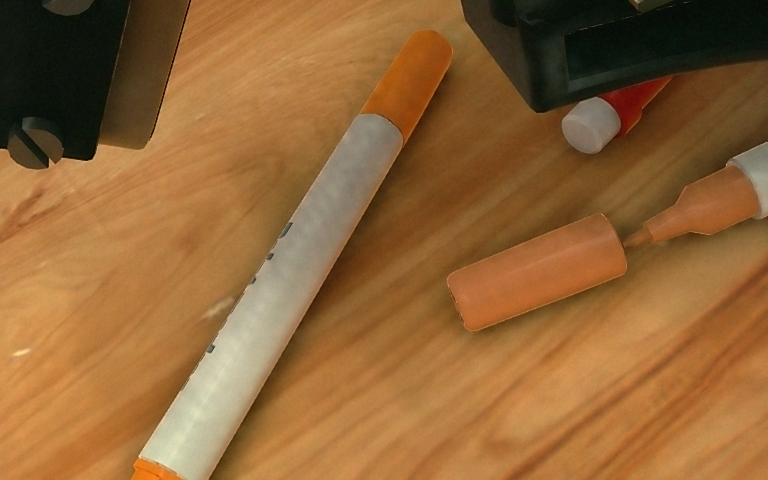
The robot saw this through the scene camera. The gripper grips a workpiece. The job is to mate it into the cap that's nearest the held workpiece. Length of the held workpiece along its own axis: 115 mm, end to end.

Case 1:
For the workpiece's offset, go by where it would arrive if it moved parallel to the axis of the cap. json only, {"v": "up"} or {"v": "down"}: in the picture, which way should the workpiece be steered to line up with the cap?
{"v": "up"}
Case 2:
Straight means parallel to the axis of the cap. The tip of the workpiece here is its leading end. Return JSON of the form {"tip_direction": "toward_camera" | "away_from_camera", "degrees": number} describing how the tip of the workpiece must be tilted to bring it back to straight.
{"tip_direction": "toward_camera", "degrees": 5}
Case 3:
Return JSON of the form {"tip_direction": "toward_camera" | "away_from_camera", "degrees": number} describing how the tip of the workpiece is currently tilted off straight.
{"tip_direction": "away_from_camera", "degrees": 5}
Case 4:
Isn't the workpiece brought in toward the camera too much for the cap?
No
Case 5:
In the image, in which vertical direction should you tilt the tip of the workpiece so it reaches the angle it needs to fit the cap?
Up
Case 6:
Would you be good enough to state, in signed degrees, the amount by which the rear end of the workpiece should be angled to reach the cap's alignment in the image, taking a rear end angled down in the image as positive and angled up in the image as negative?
+3°
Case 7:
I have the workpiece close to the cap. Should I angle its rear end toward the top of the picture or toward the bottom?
Bottom
